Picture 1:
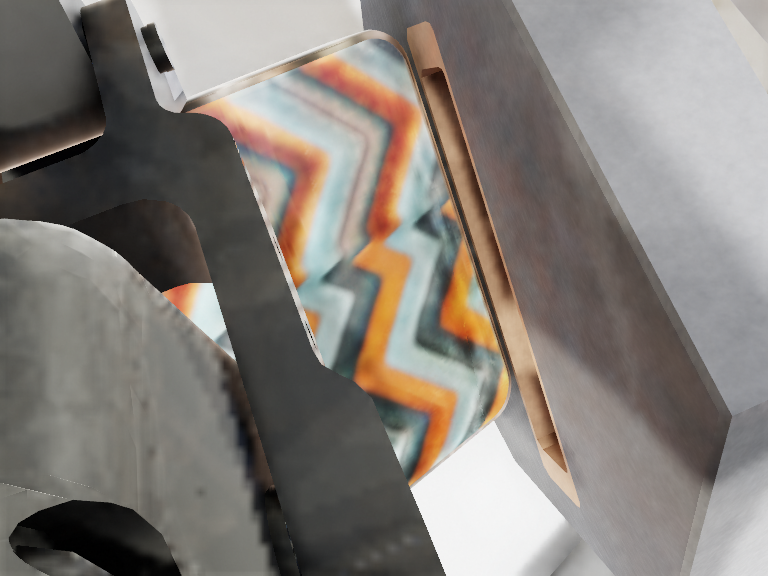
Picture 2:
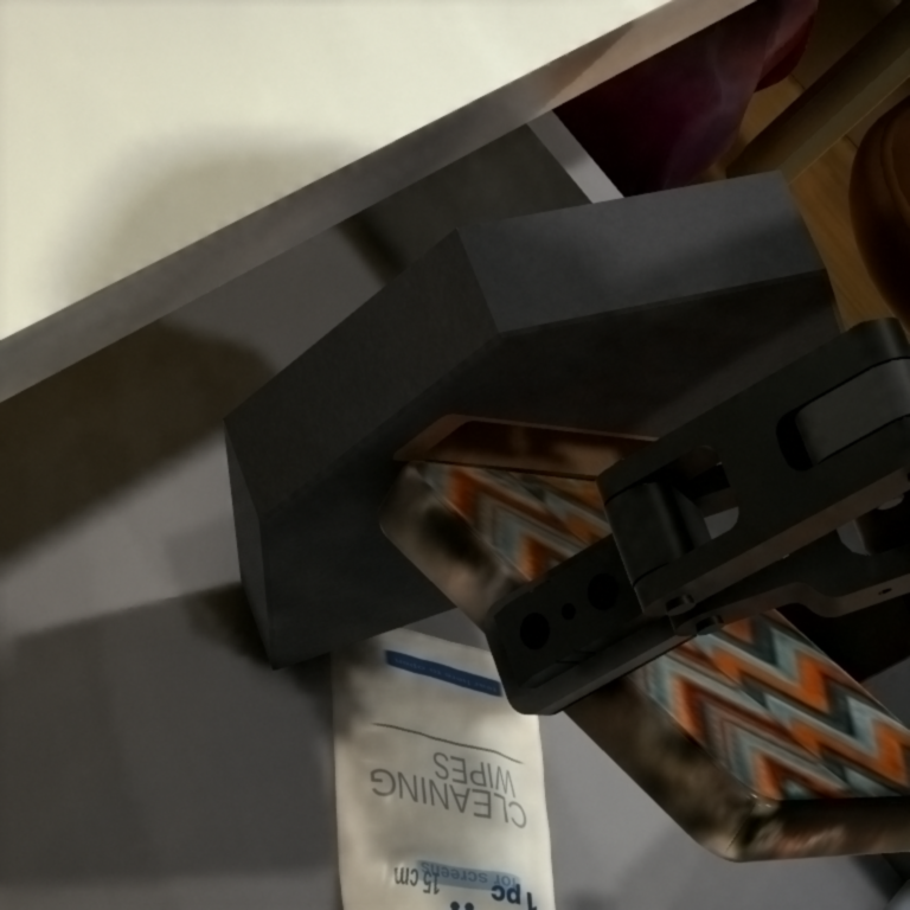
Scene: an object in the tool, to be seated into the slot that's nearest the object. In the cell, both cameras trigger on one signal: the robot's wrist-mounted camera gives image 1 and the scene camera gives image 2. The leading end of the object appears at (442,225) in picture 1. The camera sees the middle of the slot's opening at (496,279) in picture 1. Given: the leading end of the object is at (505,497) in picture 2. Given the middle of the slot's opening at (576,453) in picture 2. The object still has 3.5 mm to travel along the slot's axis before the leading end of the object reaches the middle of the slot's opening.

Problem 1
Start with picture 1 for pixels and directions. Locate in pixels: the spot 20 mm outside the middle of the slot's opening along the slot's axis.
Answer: (399,319)
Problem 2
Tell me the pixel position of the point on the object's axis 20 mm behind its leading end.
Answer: (368,270)
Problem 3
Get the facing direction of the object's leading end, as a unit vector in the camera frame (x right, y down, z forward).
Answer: [0.73, -0.46, 0.51]
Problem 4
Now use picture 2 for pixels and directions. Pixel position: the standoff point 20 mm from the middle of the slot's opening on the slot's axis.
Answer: (611,539)
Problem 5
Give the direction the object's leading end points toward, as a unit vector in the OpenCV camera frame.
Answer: [-0.61, -0.57, 0.55]
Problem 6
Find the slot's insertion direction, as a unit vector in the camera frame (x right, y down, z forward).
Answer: [-0.34, -0.86, 0.38]
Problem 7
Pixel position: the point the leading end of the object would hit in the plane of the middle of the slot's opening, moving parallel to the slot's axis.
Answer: (499,482)
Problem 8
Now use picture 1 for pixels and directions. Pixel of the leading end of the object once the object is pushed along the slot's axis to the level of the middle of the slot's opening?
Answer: (458,219)
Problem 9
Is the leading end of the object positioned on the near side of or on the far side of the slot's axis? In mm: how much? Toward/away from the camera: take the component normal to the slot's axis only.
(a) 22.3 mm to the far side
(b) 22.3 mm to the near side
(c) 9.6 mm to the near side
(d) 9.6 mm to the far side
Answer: d
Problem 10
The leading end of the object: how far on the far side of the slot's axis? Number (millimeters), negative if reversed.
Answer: 9.6
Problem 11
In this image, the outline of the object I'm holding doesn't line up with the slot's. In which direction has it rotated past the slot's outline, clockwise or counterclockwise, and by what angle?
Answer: Clockwise, 2.2°.
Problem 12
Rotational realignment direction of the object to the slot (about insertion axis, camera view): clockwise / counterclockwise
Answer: counterclockwise
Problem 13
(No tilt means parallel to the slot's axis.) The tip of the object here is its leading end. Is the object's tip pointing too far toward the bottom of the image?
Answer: No
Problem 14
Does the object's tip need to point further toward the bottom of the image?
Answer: Yes
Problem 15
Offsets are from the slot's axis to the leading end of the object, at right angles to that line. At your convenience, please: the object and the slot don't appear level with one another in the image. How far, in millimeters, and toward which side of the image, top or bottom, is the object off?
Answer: Toward the top, 13.7 mm
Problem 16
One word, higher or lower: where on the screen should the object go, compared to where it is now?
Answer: lower
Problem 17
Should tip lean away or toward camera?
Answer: toward
